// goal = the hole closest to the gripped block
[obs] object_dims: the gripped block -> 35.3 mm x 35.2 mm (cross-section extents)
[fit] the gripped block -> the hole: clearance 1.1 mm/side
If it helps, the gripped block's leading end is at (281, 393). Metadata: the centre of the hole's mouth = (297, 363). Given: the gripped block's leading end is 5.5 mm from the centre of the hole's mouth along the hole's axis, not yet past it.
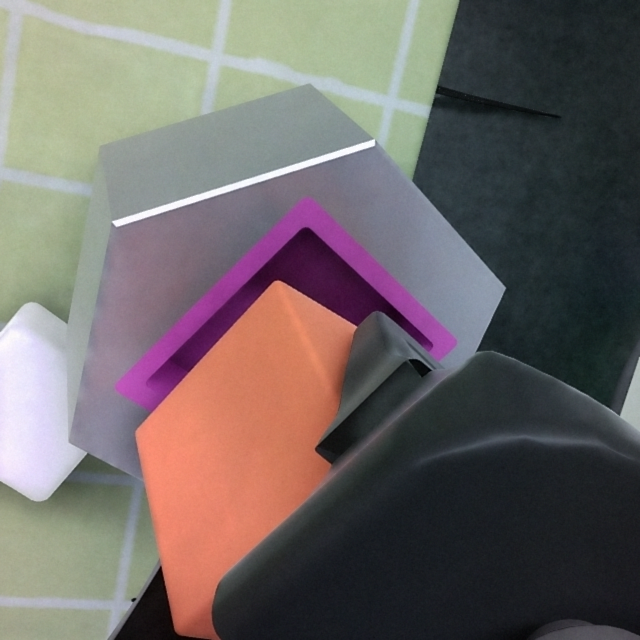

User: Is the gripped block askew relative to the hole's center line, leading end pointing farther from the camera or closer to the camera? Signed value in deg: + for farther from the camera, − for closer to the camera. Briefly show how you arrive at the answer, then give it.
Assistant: Leading end at (281, 393)
10 mm back along its center line: (299, 437)
If it were straight, that would be at (297, 431)
The difference has a component of 6.2 px farther from the camera
At about 4.64 px/mm, that's 6.2 / 4.64 = 1.3 mm
Its tail end leans asin(1.3 / 10) = 7° that way, so its leading end points closer to the camera
=> -7
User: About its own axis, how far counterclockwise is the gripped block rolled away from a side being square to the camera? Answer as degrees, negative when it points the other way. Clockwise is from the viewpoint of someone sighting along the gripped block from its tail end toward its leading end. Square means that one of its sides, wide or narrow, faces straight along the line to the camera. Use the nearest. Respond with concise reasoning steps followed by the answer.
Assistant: Across its leading end, its midline runs from (215, 460) to (352, 321)
Square to the camera, that would run from (182, 435) to (377, 353)
So it's rolled about 32° counterclockwise
=> 32
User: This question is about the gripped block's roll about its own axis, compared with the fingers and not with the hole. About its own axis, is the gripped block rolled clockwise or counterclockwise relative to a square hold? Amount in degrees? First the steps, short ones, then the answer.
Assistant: Across its leading end, its midline runs from (215, 460) to (352, 321)
Square in the fingers, that would run from (215, 460) to (353, 321)
So it's rolled about 0°
=> 0 degrees
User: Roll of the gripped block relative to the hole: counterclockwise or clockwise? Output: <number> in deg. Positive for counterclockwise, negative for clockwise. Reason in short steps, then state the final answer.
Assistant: Across its leading end, its midline runs from (215, 460) to (352, 321)
Matched to the hole, that would run from (207, 457) to (359, 326)
So it's rolled about 6° counterclockwise
=> 6
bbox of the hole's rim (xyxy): [142, 223, 435, 476]
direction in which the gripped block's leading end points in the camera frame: [-0.32, -0.61, 0.72]
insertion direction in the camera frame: [-0.30, -0.51, 0.81]
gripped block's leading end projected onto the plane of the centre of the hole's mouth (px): (273, 375)
